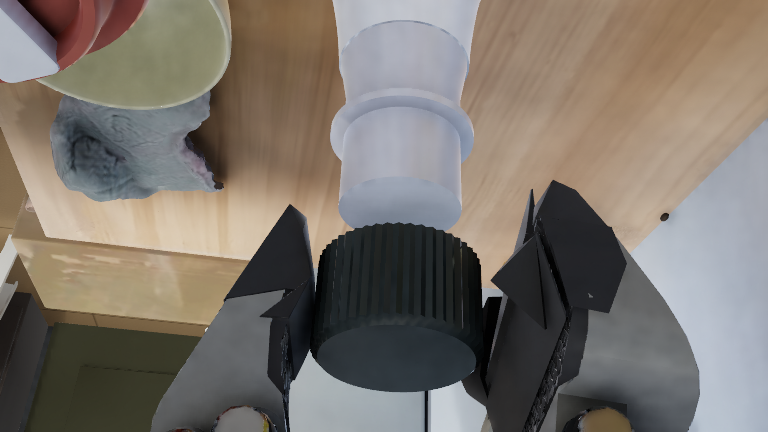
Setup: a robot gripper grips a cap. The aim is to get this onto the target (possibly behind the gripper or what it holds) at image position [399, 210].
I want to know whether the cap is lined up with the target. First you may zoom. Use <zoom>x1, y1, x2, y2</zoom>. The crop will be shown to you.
<zoom>190, 22, 600, 432</zoom>
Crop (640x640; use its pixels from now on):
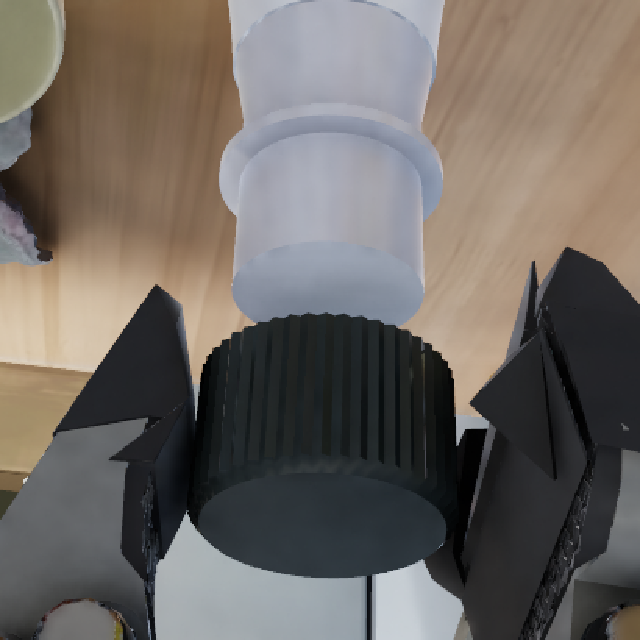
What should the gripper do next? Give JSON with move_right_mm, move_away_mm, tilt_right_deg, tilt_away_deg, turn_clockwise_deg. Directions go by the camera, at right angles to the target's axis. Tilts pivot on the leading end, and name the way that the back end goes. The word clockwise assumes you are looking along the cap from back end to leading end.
{"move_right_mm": -0.3, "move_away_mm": 5.1, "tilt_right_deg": 0, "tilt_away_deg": 4, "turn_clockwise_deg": 0}
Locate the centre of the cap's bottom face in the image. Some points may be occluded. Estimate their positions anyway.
(327, 384)
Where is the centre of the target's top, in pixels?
(327, 294)
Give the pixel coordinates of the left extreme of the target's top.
(230, 292)
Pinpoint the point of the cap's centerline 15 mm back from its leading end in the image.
(323, 494)
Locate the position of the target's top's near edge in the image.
(328, 240)
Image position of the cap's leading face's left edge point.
(201, 380)
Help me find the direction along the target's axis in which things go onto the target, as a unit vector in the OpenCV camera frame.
[0.04, -0.86, 0.51]
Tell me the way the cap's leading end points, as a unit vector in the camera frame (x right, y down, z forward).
[0.04, -0.81, 0.58]
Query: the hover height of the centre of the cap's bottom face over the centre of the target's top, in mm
16.2 mm
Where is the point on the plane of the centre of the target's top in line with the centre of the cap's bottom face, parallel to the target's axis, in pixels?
(330, 274)
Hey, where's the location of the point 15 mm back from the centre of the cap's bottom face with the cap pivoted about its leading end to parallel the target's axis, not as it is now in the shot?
(323, 498)
